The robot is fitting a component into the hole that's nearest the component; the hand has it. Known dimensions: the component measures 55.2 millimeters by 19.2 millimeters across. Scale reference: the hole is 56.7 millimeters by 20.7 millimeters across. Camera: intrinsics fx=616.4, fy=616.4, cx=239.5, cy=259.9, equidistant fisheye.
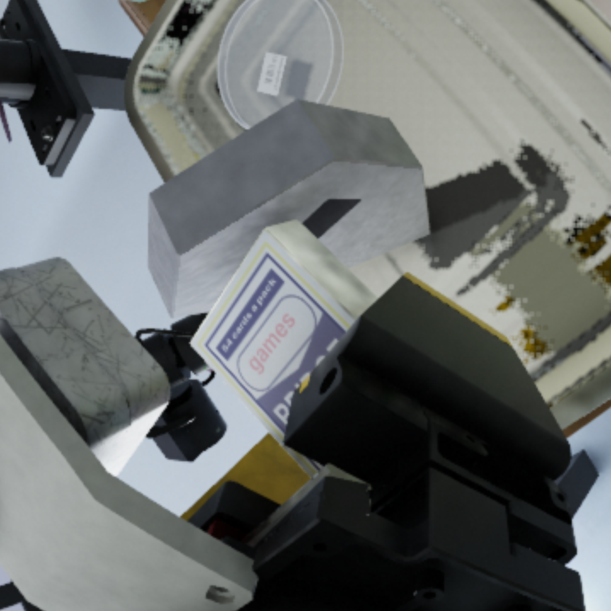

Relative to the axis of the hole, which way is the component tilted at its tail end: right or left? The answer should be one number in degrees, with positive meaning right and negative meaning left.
15.8
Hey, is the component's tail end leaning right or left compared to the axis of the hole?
Right
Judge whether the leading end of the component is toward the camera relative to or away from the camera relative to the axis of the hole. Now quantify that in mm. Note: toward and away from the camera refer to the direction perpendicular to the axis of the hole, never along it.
17.0 mm toward
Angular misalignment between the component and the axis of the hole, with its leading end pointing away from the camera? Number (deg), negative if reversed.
0.1
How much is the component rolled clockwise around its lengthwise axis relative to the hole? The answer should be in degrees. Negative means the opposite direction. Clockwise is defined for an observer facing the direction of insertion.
1.2
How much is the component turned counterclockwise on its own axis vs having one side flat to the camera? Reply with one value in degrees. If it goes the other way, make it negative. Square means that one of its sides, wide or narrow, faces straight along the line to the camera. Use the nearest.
35.7
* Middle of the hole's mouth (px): [294, 245]
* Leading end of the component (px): [240, 282]
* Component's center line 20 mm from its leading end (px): [280, 325]
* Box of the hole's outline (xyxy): [231, 198, 362, 288]
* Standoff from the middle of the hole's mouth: 8.3 mm
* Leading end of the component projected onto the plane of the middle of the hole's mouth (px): [229, 262]
